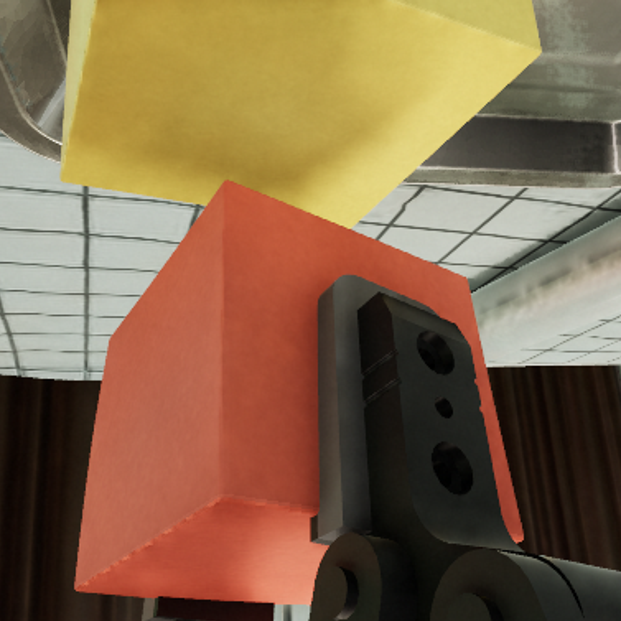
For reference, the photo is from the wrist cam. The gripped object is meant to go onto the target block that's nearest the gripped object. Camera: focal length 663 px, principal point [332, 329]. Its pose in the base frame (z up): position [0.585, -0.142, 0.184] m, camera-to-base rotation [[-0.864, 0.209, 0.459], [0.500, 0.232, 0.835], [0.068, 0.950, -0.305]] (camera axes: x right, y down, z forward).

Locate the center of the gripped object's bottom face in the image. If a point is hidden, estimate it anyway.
[282, 308]
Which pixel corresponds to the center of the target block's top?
[274, 125]
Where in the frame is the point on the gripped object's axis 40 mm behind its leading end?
[289, 518]
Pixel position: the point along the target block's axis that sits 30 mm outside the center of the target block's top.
[281, 274]
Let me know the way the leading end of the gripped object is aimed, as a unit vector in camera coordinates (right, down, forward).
[-0.07, -0.84, 0.54]
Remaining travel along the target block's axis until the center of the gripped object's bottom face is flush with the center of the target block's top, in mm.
31.9 mm
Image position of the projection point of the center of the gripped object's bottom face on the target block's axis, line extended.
[282, 284]
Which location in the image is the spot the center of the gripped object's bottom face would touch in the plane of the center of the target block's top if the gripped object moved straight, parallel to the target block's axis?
[275, 161]
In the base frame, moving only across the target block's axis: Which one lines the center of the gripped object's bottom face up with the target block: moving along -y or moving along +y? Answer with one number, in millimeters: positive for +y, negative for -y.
-10.0
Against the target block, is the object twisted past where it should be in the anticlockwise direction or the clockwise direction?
clockwise
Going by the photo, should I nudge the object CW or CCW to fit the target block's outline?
Nudge it 9° CCW.
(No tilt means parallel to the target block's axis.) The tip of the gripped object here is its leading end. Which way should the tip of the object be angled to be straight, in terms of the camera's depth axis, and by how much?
Toward the camera, 15°
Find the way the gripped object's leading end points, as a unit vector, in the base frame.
[0.13, 0.22, -0.97]
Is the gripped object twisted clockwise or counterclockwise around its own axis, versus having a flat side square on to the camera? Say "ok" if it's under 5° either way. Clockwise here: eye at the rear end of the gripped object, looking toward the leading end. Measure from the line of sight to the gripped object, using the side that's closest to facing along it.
clockwise
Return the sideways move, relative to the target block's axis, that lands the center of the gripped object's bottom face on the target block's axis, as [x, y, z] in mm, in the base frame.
[-6.8, -10.0, 0.0]
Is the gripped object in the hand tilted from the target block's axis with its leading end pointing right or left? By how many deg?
right, 1°
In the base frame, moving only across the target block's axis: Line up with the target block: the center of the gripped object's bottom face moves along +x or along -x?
-x
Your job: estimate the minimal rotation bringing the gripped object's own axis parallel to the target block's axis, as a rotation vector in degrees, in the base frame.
[-13, 8, 0]
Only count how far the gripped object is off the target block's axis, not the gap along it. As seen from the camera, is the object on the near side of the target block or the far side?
far
